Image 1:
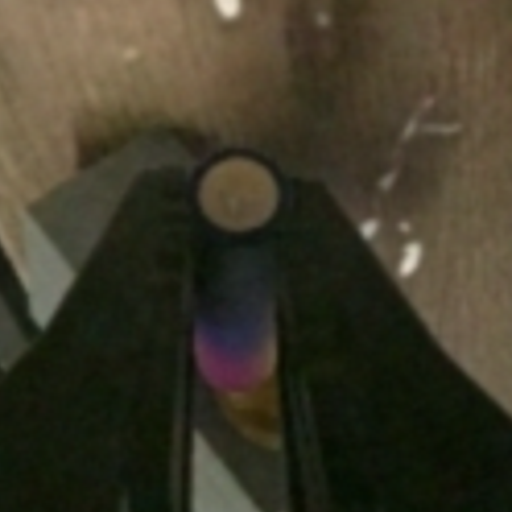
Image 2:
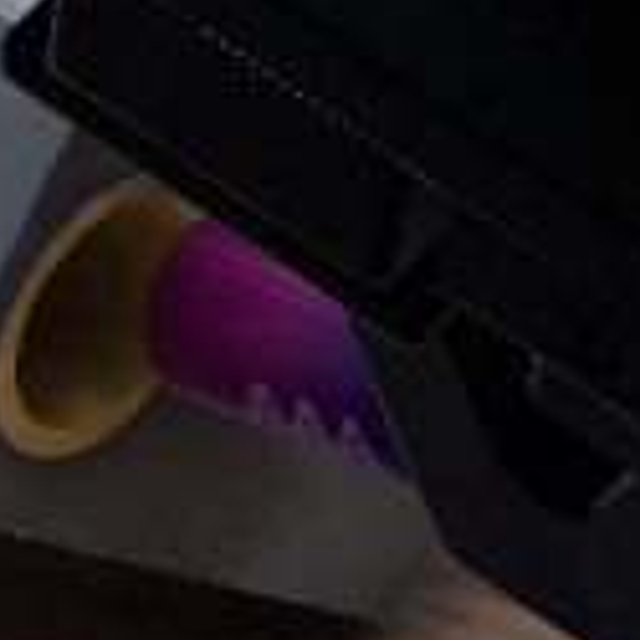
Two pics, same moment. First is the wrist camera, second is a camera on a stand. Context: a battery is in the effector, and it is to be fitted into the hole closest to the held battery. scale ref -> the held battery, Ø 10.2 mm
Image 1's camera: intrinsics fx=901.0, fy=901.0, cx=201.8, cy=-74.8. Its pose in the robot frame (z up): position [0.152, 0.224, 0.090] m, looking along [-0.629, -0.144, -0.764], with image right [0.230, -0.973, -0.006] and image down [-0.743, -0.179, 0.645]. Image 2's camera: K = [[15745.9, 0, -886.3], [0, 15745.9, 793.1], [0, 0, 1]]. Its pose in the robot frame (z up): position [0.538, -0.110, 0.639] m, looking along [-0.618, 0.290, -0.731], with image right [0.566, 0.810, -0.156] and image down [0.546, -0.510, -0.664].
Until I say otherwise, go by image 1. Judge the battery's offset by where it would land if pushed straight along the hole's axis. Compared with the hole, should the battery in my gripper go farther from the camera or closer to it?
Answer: It should go closer to the camera.
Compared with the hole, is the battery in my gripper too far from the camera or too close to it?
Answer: It's too far from the camera.
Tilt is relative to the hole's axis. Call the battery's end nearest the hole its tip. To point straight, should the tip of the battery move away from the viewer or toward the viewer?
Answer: toward
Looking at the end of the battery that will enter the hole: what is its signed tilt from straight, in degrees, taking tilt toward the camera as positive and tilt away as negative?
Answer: -8°
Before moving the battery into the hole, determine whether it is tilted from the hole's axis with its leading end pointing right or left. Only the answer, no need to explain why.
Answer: Right
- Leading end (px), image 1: [235, 352]
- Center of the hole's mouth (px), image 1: [278, 377]
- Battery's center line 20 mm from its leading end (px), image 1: [236, 291]
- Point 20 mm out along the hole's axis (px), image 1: [301, 299]
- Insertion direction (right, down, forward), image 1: [-0.08, 0.76, 0.64]
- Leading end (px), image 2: [194, 295]
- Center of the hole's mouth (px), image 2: [105, 315]
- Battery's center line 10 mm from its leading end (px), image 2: [340, 353]
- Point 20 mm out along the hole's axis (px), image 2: [380, 485]
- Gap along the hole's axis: 0.9 mm
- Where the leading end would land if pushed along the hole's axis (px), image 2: [181, 287]
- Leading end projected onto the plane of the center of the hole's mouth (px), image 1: [235, 355]
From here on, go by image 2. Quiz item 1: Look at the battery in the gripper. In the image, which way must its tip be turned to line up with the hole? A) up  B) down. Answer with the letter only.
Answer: A
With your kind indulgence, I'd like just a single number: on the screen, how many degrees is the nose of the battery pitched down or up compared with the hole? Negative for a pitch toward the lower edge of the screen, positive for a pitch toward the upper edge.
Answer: -8°
